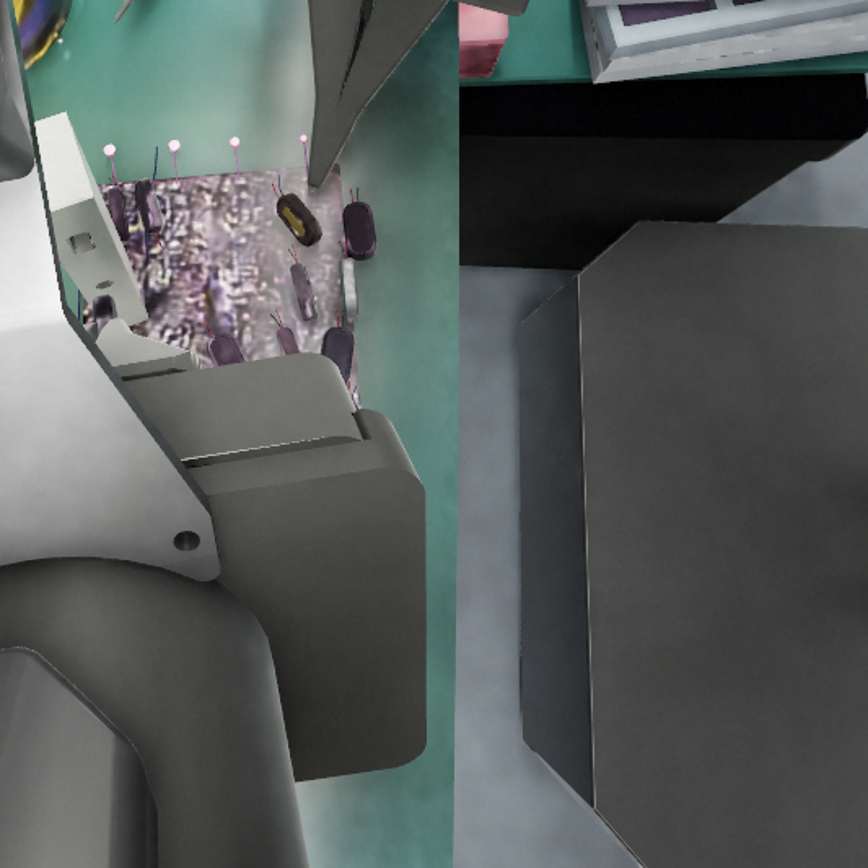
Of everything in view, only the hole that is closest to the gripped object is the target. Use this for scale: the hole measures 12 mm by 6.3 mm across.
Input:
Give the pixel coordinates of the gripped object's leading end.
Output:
(103, 296)
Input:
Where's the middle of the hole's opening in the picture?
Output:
(81, 243)
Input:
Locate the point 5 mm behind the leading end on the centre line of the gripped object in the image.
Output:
(105, 314)
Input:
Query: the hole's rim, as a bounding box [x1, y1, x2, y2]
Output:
[64, 230, 96, 255]
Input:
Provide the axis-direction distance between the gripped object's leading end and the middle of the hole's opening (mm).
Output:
13.2
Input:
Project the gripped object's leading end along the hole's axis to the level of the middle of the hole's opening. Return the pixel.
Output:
(89, 254)
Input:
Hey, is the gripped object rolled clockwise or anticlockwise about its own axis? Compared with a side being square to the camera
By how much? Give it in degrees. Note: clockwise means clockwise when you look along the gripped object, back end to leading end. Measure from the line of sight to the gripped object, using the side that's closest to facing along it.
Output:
8° anticlockwise
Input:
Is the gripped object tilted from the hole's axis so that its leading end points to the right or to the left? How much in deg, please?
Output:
10° right
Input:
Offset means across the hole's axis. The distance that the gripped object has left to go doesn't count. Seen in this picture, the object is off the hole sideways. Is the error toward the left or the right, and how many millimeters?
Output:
Toward the right, 1.3 mm
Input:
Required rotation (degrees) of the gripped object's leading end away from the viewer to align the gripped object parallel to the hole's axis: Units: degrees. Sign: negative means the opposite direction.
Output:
1
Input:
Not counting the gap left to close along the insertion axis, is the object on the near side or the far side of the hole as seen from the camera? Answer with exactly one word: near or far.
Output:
far
